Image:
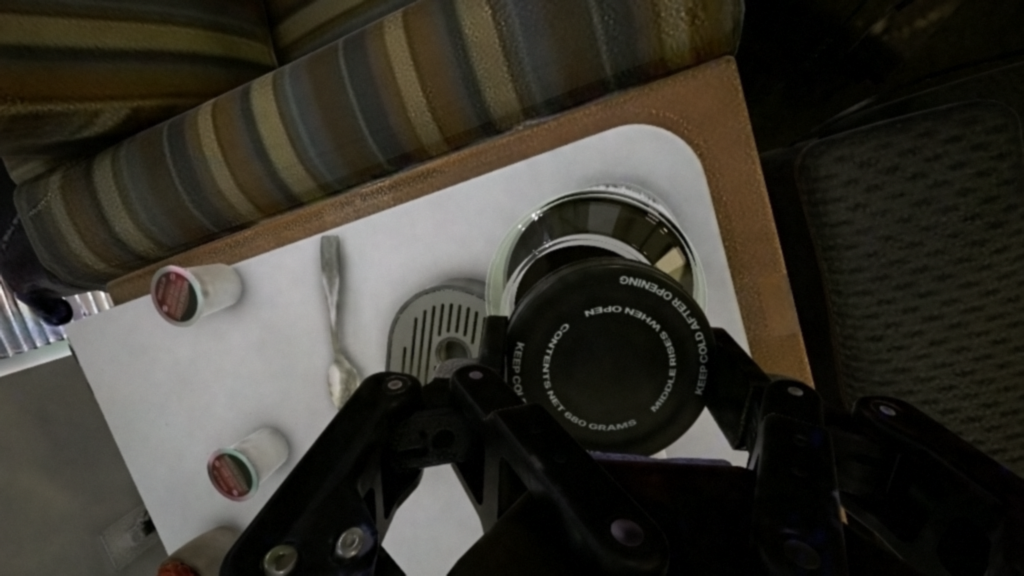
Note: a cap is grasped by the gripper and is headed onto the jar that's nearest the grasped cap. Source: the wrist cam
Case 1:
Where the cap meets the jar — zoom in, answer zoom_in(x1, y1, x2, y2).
zoom_in(490, 190, 830, 530)
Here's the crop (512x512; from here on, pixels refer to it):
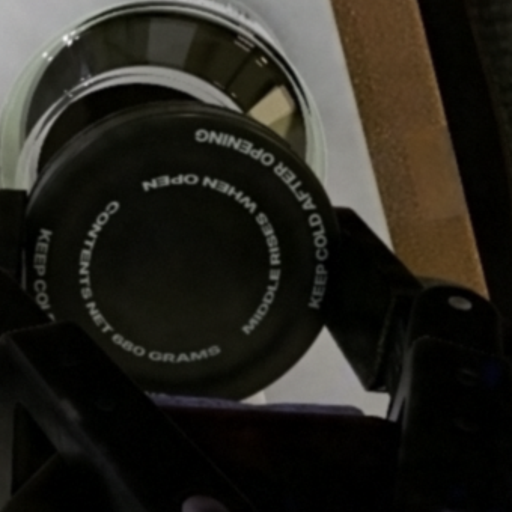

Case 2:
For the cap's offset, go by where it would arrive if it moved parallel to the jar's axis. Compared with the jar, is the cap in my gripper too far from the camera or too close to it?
It's too far from the camera.

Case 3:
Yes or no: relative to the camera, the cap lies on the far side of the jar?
Yes

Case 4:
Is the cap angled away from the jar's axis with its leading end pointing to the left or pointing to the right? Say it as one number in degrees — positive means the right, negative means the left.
-13.6

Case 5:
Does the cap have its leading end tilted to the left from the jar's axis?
Yes
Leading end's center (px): (171, 254)
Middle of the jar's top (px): (138, 202)
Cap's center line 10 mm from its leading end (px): (180, 272)
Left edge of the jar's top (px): (16, 166)
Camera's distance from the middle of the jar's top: 17.6 cm
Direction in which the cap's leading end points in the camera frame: [0.00, -0.23, 0.97]
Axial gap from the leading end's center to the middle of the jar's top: 13.8 mm
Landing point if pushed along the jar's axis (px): (175, 233)
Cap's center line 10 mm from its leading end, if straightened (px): (168, 271)
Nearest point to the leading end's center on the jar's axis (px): (131, 220)
